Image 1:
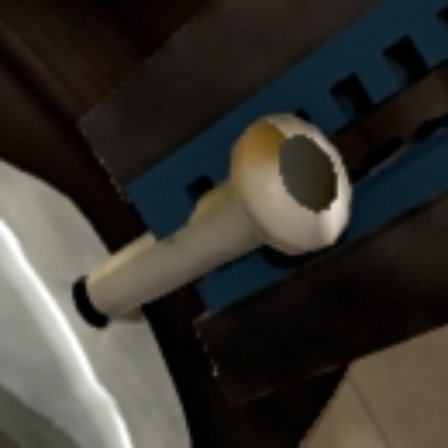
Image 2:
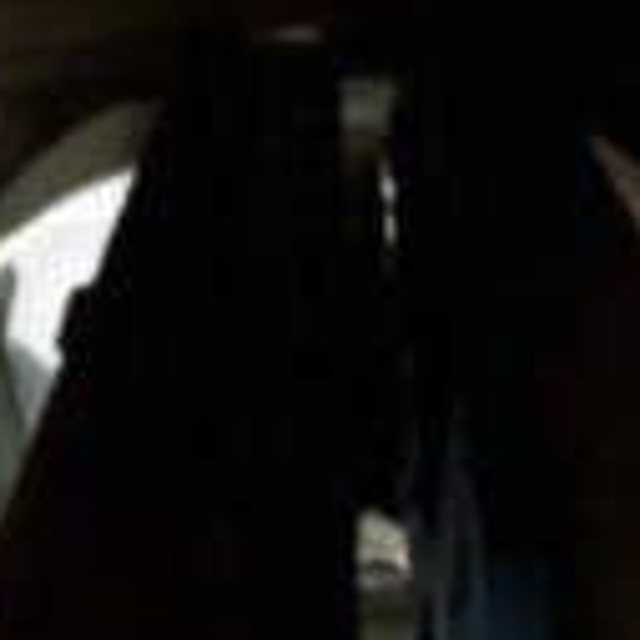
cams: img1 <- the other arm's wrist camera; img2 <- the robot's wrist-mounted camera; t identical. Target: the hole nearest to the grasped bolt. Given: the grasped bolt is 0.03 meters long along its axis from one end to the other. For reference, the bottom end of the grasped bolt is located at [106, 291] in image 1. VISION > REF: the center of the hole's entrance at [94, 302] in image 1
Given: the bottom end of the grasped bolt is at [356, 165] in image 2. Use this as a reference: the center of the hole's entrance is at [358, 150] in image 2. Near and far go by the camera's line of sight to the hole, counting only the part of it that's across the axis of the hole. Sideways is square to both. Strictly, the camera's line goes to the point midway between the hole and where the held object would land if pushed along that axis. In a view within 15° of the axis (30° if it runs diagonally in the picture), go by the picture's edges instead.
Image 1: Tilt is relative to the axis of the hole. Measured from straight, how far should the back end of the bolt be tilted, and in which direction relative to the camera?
18°, away from the camera
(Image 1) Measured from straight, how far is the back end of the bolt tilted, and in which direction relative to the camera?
18°, toward the camera
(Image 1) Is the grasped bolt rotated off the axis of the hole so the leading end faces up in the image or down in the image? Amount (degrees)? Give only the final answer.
Up, 2°
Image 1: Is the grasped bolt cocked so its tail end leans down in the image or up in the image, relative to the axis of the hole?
Down
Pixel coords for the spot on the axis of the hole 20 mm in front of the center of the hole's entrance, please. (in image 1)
[249, 189]
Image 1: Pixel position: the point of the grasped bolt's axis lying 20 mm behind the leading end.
[222, 224]
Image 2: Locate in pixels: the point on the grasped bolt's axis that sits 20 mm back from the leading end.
[364, 415]
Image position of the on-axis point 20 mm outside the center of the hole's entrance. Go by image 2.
[347, 333]
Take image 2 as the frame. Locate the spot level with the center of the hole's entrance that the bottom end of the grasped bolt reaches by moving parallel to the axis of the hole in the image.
[357, 150]
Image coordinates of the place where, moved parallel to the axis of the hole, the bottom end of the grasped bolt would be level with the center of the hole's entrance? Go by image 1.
[94, 300]
